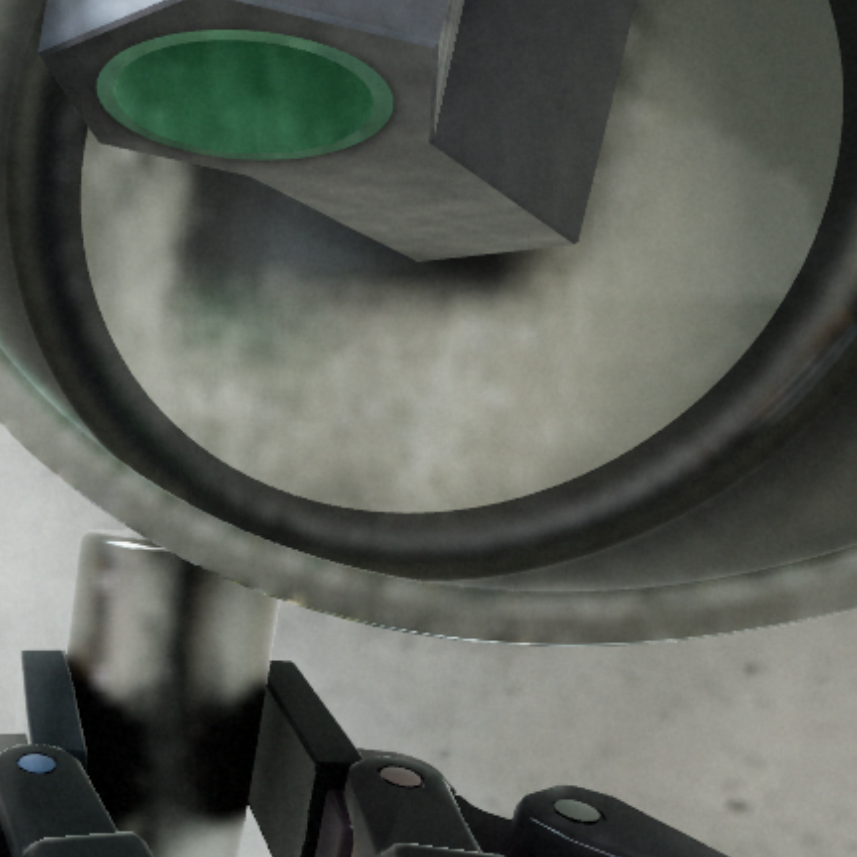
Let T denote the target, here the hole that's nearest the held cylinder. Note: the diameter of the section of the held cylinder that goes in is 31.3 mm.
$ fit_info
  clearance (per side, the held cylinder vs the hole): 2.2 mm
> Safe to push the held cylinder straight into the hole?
Not yet. Tilt the held cylinder's tail end 3° left and 4° closer to the camera, pivoting on its leading end. Shift the held cylinder 4.1 mm left and 7.3 mm closer to the camera. Then guide it straight in.
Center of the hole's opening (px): [239, 103]
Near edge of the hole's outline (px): [249, 40]
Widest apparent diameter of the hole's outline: 261 px
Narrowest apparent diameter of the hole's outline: 112 px
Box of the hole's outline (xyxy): [113, 40, 373, 153]
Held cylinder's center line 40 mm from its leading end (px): [148, 786]
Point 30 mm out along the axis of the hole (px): [197, 321]
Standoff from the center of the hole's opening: 61.0 mm
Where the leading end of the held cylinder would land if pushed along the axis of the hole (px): [264, 127]
